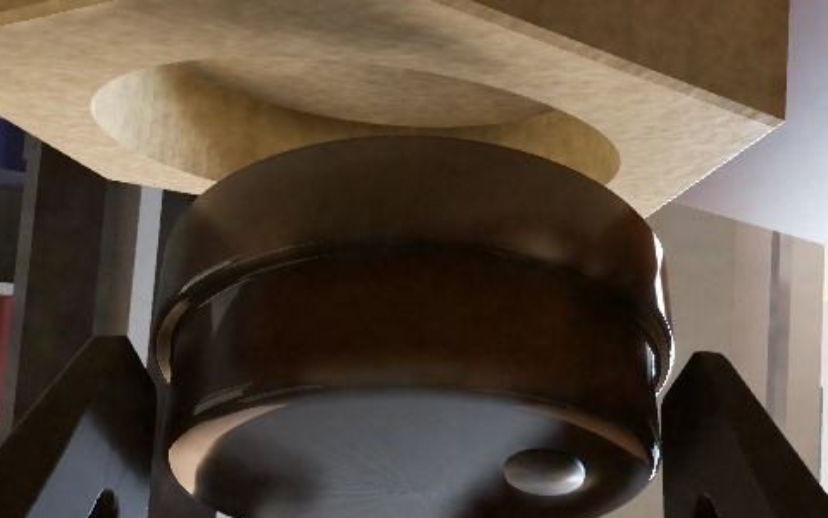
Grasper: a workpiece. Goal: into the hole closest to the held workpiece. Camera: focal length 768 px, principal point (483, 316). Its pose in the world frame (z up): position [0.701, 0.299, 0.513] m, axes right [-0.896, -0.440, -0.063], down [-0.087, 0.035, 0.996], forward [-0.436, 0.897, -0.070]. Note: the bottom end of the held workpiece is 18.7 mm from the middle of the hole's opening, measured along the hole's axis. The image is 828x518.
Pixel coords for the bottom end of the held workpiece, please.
(421, 308)
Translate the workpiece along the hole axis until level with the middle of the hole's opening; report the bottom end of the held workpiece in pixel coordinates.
(430, 165)
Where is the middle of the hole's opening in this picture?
(368, 159)
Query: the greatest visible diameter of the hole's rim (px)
532 px
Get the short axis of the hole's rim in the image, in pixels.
144 px
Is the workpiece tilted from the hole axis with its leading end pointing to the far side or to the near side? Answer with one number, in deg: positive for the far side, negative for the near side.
27
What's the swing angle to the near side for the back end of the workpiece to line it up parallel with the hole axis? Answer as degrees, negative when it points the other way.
-27
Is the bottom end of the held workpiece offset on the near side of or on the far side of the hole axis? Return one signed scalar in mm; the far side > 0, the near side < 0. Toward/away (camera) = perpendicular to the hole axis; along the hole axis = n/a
0
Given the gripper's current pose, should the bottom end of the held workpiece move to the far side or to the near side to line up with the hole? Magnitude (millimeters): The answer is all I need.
0 mm
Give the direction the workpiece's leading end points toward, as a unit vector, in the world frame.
[-0.13, 0.44, -0.89]
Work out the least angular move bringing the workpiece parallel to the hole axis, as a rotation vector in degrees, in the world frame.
[-26, -8, 0]
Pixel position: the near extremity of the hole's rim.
(360, 62)
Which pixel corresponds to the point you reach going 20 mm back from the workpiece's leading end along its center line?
(416, 456)
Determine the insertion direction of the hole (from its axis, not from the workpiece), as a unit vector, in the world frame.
[0.00, 0.00, -1.00]
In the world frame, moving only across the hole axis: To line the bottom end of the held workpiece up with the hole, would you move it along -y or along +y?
+y
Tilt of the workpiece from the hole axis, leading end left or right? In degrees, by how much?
Left, 1°
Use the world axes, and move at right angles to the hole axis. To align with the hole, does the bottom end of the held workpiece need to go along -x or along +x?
+x
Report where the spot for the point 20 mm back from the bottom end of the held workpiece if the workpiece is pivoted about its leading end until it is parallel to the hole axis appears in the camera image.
(410, 465)
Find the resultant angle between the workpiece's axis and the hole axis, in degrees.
27°
